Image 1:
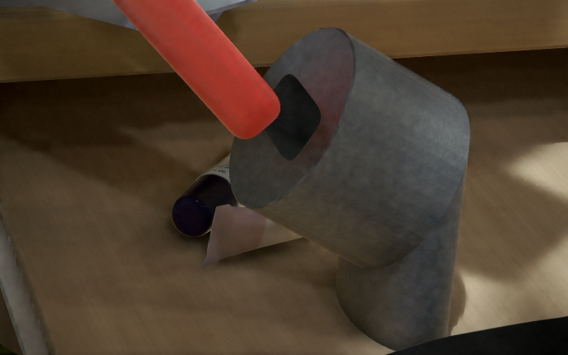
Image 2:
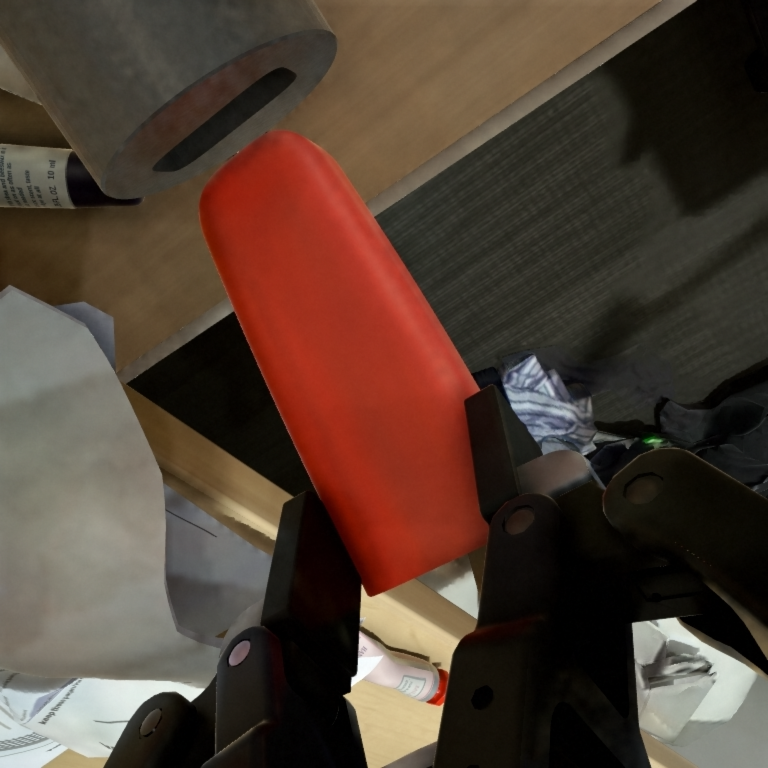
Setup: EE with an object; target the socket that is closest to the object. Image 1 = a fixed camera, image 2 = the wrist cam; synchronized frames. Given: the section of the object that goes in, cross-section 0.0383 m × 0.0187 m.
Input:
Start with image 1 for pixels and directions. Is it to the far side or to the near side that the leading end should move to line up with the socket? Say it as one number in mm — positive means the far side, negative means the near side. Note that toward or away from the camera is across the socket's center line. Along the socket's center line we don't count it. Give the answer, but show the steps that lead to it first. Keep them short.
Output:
Image 1: leading end at (258, 118), socket at (289, 116)
Image 2: leading end at (247, 156), socket at (224, 122)
Let g be the gap along the axis, d the offset away from image 1's camera, and s the offset downward in image 1
s ≈ 5.3 mm
In image 1 it looks 8.2 mm out along the axis: 0.89 g + 0.45 d = 8.2
In image 2 it looks 0.0 mm across the axis (right is positive): -0.87 d + 0.49 s = 0.0
Solving: g = 7.7 mm, d = 3.0 mm
Final answer: -3.0
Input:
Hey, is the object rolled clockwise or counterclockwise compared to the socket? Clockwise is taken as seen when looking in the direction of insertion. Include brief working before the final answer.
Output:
Across its leading end, its midline runs from (244, 130) to (273, 105)
Matched to the socket, that would run from (243, 130) to (273, 106)
So it's rolled about 2° counterclockwise
Final answer: Counterclockwise
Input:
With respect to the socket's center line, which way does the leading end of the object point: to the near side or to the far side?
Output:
Far side
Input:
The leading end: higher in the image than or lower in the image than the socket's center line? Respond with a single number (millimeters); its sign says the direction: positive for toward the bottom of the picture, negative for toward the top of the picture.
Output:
5.3
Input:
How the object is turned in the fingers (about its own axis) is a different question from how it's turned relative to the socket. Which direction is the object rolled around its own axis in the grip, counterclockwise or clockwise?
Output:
Counterclockwise
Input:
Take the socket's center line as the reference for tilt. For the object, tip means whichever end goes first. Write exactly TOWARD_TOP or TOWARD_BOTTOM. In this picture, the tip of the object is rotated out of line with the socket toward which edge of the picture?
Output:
TOWARD_BOTTOM
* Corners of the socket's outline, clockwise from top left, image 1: (289, 66), (325, 116), (289, 167), (255, 116)
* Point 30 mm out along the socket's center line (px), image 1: (214, 74)
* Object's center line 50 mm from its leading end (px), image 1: (164, 10)
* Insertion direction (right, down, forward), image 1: [0.78, 0.42, 0.46]
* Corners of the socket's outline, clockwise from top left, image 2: (142, 171), (277, 64), (303, 76), (181, 171)
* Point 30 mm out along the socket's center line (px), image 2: (297, 233)
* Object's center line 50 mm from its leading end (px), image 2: (341, 333)
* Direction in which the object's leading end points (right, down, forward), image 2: [-0.47, -0.87, 0.14]
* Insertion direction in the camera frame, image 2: [-0.55, -0.82, -0.15]
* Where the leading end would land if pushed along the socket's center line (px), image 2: (228, 128)
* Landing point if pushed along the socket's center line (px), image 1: (277, 128)
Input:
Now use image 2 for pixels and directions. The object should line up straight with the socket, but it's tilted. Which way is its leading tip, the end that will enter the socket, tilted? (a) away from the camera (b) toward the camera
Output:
a
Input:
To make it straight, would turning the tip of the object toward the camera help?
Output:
Yes
